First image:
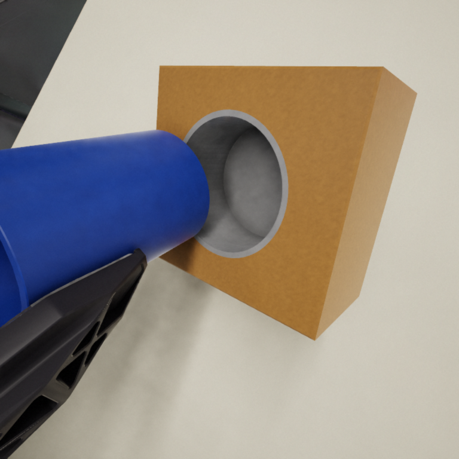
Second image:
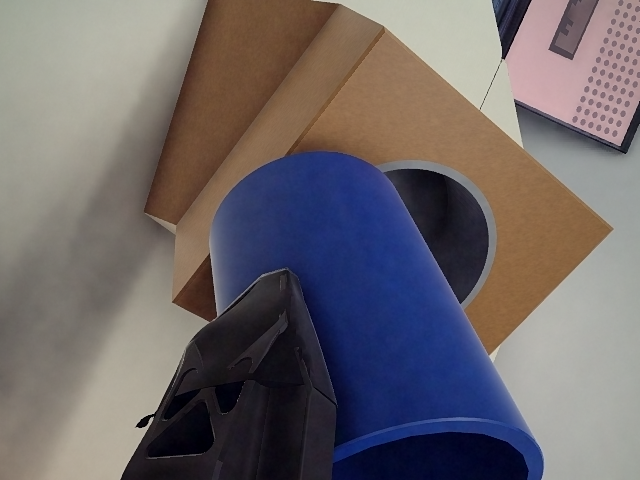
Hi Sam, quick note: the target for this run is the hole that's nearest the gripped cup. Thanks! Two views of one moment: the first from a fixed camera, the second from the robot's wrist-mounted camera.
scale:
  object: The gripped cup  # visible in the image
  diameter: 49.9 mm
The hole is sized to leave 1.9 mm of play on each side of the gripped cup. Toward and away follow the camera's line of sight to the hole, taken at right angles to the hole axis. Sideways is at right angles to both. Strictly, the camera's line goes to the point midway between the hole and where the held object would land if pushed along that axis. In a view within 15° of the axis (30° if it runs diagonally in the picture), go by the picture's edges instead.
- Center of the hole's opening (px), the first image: (223, 186)
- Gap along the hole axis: 6.6 mm
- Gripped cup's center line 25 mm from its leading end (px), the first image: (118, 204)

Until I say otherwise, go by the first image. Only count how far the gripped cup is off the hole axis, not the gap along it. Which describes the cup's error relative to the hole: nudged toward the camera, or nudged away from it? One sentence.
It's nudged away from the camera.

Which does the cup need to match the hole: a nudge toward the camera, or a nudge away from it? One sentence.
It needs a nudge toward the camera.

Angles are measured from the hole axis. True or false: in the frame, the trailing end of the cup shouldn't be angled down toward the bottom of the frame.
True

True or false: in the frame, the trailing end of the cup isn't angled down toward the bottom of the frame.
False
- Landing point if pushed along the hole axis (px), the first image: (174, 187)
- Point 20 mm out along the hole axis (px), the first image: (186, 190)
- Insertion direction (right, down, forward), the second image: [-0.18, -0.45, 0.88]
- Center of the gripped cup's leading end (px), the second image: (308, 237)
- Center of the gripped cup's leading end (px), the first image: (163, 188)
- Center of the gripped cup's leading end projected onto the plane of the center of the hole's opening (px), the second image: (304, 226)
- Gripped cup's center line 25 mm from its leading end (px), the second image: (330, 305)
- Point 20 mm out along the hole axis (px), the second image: (421, 297)

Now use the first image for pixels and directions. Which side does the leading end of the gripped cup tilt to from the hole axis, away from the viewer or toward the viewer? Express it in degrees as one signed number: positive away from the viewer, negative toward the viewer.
6.0
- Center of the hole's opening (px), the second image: (398, 259)

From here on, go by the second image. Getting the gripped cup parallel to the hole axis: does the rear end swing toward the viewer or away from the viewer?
Toward

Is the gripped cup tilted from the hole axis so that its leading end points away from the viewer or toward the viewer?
Toward
